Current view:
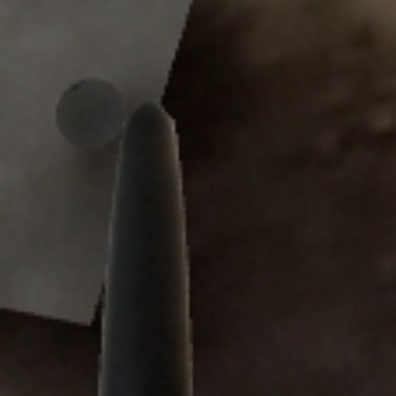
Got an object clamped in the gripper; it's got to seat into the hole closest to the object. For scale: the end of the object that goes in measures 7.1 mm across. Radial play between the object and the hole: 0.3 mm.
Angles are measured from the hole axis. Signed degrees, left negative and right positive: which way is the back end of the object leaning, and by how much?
-12°

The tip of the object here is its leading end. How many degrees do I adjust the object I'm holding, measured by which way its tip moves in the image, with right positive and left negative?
-12°

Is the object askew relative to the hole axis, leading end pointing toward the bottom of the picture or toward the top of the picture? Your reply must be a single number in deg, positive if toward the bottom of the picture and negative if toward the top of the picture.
-11
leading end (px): [149, 115]
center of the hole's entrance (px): [91, 113]
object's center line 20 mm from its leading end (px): [147, 216]
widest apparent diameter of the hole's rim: 73 px
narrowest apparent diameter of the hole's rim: 68 px
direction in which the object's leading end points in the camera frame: [0.05, -0.63, 0.78]
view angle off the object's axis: 29 degrees
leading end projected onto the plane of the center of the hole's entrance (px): [147, 112]
